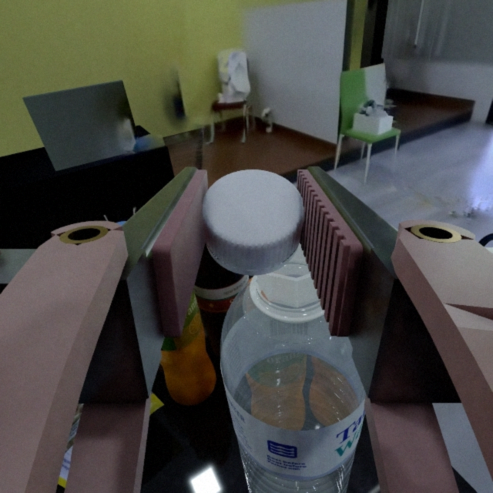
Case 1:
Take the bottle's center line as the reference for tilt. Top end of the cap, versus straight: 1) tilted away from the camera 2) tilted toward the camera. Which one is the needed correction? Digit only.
1

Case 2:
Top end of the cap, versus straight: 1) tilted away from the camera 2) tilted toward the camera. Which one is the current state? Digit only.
2

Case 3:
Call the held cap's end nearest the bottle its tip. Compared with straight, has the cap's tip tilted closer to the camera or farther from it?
Farther from the camera.

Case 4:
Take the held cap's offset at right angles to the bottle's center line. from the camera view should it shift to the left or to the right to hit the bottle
to the right

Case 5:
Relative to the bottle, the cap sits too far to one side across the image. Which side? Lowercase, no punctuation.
left

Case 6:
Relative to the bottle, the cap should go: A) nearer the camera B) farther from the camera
A

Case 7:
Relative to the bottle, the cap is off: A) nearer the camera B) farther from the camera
B

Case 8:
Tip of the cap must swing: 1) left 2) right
2

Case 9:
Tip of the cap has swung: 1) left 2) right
1
